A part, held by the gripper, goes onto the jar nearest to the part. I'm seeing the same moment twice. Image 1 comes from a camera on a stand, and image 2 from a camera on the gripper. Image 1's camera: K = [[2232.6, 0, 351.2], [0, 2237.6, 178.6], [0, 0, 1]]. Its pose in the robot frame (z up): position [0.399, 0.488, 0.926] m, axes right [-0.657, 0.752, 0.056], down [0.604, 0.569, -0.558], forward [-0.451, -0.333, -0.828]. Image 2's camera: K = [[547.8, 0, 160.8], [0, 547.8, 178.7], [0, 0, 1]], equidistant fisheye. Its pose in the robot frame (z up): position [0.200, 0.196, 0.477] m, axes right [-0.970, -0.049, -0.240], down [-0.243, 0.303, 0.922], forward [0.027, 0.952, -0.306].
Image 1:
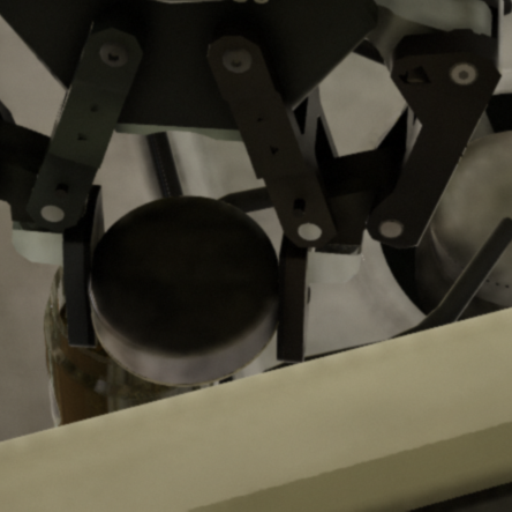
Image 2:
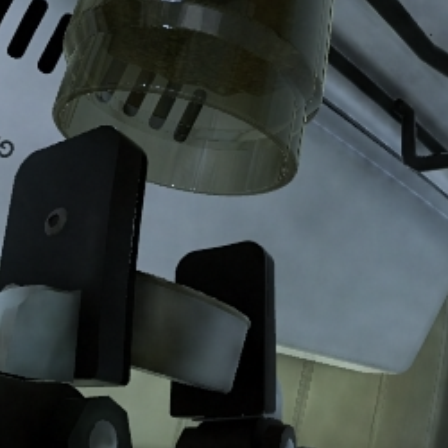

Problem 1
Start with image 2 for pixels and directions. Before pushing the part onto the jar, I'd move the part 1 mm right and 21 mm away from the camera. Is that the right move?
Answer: No. That move goes the wrong way. Swing the part's tail end 3° right and 3° away from the camera, pivoting on its leading end. Move the part 1 mm right and 21 mm towards the camera. Then push it straight on.
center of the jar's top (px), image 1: [130, 295]
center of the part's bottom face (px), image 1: [187, 303]
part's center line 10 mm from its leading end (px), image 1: [183, 281]
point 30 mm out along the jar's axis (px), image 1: [127, 230]
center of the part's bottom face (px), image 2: [131, 291]
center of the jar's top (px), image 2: [171, 150]
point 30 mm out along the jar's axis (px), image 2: [123, 337]
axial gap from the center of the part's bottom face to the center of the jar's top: 21 mm
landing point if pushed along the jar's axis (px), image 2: [159, 186]
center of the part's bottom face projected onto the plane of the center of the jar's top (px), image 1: [187, 347]
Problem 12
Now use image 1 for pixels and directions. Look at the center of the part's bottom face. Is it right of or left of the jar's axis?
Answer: right
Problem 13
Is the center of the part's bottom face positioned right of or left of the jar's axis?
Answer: right
